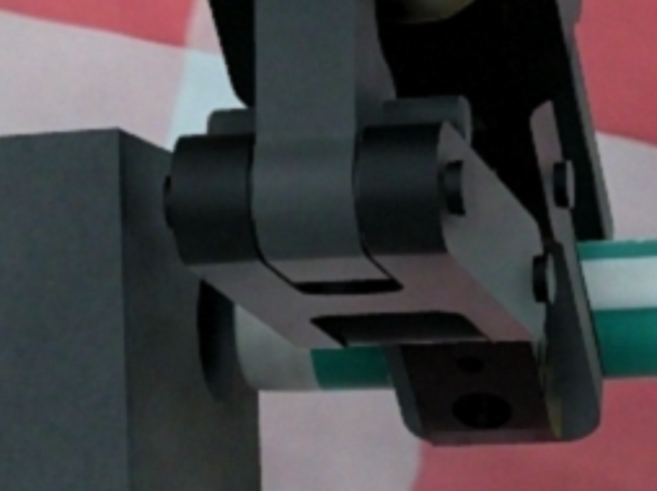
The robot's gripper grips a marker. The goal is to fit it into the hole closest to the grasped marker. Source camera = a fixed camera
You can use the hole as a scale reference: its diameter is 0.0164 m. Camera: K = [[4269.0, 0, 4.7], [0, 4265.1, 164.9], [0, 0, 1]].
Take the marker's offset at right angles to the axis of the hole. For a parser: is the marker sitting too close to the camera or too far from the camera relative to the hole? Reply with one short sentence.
It is too far from the camera.
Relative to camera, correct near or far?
Near
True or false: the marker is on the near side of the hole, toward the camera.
False
